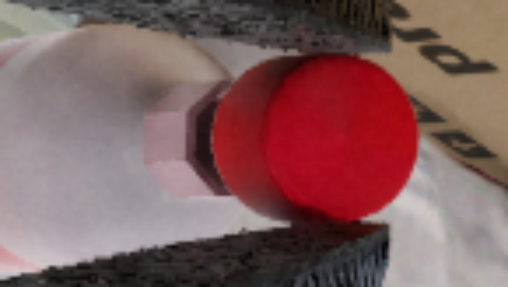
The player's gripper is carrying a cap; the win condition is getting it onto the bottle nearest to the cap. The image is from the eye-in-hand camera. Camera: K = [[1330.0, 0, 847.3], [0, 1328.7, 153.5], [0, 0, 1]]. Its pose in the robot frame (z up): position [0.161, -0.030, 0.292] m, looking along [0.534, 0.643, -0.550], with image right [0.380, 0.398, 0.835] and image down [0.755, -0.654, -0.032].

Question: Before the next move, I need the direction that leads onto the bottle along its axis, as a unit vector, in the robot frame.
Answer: [0.00, 0.00, -1.00]
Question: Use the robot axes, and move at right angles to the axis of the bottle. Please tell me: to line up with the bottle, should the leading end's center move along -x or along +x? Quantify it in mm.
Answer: +x, 2 mm
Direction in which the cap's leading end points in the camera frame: [-0.77, 0.01, 0.63]
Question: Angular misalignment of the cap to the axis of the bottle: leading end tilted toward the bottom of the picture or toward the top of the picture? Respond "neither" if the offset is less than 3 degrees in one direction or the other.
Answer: neither
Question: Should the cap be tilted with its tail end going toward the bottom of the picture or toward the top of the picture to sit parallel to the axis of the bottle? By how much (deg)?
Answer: Up, 1 degree
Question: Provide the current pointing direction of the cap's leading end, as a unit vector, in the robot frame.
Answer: [0.05, 0.09, -0.99]
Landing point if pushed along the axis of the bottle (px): (222, 143)
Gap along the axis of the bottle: 17 mm
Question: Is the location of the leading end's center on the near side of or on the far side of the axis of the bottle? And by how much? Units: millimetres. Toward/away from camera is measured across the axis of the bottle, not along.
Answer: Near side, 3 mm
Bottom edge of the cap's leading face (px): (297, 222)
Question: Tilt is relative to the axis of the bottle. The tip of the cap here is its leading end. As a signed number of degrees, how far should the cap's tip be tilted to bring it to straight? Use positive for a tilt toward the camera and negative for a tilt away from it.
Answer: +6°
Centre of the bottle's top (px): (242, 139)
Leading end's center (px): (291, 139)
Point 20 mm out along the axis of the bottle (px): (323, 134)
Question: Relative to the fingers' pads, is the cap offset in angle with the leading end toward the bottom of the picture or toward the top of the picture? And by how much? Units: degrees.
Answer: Down, 2 degrees
